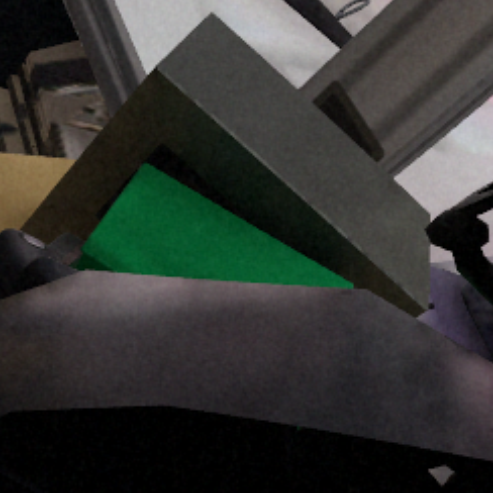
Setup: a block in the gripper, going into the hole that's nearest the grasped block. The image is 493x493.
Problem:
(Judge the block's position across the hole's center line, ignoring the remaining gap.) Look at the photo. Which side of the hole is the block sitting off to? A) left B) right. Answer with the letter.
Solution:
B

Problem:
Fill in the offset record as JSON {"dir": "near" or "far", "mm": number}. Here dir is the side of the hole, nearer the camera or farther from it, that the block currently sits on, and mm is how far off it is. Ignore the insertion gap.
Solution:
{"dir": "near", "mm": 2.2}

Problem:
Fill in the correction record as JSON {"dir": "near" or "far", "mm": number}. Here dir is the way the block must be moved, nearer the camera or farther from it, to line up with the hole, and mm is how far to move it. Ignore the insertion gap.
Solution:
{"dir": "far", "mm": 2.2}

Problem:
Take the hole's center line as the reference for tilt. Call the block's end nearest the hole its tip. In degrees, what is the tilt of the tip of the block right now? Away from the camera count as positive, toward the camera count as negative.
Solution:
-4°

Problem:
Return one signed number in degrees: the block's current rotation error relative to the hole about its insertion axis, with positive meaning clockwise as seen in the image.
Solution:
-12

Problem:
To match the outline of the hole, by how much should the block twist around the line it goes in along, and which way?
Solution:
Clockwise, 12°.
